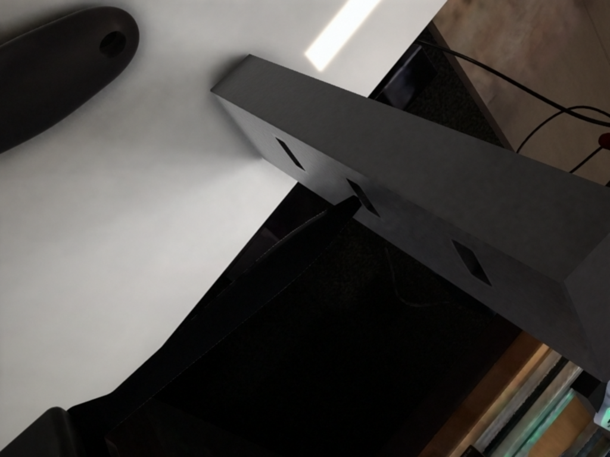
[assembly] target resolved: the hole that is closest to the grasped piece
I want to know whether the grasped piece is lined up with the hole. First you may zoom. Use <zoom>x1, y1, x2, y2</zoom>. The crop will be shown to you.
<zoom>270, 110, 440, 280</zoom>
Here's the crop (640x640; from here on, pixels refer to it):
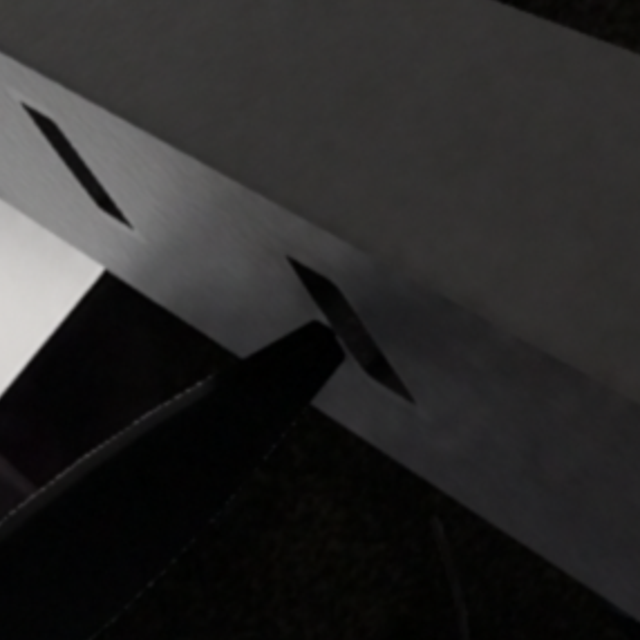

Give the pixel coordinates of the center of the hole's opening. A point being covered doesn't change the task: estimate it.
(350, 330)

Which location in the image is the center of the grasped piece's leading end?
(332, 336)

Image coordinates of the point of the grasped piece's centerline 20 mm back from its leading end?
(144, 499)

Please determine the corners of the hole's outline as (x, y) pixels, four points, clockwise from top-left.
(279, 250), (335, 282), (419, 408), (364, 373)

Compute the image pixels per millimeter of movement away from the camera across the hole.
2.7

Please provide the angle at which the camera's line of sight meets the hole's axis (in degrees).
78°

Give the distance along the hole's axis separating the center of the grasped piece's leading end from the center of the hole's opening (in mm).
1.4 mm

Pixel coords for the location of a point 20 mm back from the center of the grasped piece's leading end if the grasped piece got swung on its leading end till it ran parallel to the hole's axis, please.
(153, 511)

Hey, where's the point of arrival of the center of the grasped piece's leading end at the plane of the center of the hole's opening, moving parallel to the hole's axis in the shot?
(344, 324)

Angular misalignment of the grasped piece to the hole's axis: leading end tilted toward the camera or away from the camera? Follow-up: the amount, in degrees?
away, 3°

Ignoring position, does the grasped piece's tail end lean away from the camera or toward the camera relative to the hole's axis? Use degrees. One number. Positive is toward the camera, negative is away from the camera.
3

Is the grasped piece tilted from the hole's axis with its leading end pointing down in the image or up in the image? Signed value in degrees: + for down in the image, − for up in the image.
3

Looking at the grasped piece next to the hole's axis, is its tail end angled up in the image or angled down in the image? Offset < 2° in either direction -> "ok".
up
